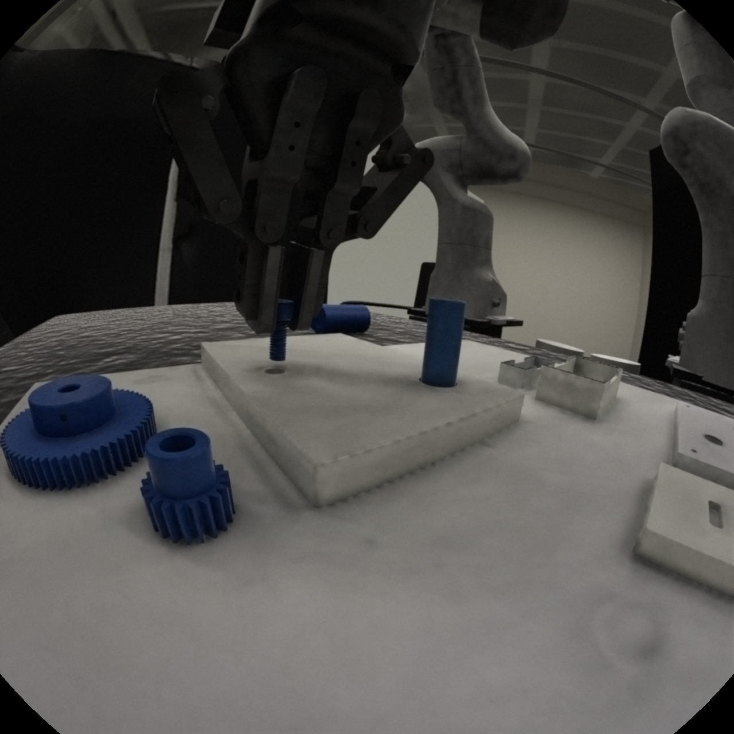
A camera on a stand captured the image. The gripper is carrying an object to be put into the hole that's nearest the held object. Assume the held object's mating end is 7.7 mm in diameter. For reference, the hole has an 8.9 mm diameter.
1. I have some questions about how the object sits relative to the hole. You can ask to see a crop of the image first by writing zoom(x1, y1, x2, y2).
zoom(210, 280, 320, 390)
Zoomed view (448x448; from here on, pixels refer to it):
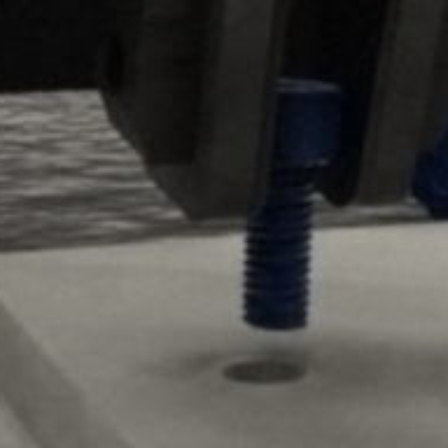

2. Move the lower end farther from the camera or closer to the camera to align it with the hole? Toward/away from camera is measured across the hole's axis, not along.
closer

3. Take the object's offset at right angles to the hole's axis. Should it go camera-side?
Yes.

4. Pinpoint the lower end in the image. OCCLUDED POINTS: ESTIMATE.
(274, 322)

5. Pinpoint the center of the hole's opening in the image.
(263, 370)

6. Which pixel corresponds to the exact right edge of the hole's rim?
(305, 370)

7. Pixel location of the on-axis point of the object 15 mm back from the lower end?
(279, 190)

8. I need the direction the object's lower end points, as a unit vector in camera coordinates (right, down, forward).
[-0.10, 0.96, 0.27]

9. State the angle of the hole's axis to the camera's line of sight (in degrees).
73.8

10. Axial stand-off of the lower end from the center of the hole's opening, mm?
3.4 mm

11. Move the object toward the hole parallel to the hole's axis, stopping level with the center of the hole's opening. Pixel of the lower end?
(274, 352)
